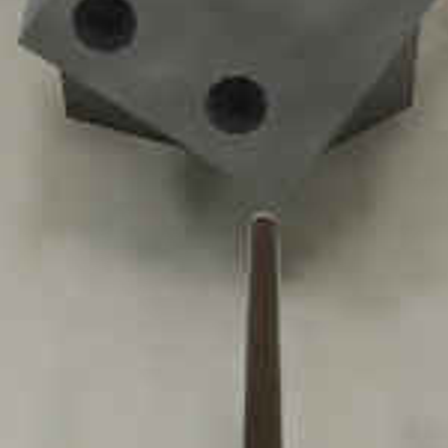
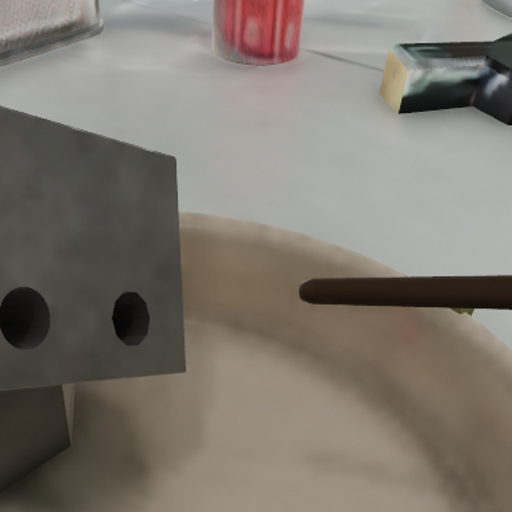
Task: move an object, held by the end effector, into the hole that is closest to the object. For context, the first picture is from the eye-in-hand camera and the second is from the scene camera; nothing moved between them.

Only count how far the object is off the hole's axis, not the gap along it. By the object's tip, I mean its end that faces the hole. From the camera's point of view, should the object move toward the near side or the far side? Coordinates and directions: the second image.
Toward the near side.

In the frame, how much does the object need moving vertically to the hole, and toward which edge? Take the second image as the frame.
2 mm, toward the bottom edge

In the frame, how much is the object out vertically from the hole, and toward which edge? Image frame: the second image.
2 mm, toward the top edge

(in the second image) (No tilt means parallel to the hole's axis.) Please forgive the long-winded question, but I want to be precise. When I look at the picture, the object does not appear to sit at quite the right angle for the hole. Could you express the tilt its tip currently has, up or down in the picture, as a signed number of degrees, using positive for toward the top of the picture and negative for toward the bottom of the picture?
+5°

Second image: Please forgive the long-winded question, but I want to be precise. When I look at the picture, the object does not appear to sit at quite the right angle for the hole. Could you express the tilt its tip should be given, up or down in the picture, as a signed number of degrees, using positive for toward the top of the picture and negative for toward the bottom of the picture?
-5°

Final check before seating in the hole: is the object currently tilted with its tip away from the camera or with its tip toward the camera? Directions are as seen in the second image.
It is tilted with its tip 4° toward the camera.

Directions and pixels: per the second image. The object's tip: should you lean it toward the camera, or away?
away

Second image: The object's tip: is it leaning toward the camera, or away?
toward
